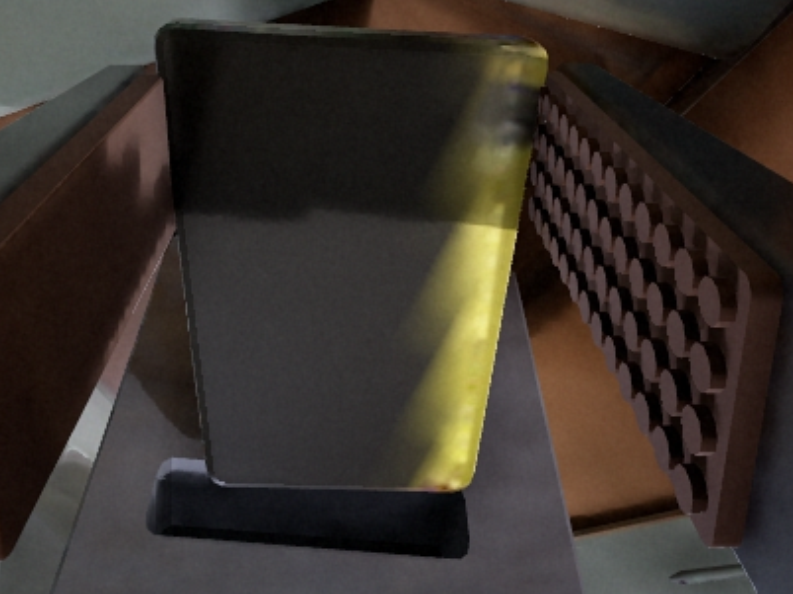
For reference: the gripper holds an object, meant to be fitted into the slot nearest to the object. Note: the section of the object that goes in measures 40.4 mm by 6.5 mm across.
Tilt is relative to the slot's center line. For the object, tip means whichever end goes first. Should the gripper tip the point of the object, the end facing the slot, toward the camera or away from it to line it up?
Away from it
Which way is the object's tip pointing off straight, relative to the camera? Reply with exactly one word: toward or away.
toward
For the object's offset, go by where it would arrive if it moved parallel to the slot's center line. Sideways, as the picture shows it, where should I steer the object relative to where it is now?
Further left
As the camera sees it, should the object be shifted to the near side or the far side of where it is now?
the near side
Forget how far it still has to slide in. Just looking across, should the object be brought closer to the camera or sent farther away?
closer
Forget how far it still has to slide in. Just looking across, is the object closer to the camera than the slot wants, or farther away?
farther away
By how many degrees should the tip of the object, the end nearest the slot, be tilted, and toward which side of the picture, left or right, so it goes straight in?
6.9° to the left
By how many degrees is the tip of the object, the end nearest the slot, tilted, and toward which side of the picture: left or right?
6.9° to the right
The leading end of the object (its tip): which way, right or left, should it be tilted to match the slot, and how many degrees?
Left, 6.9°
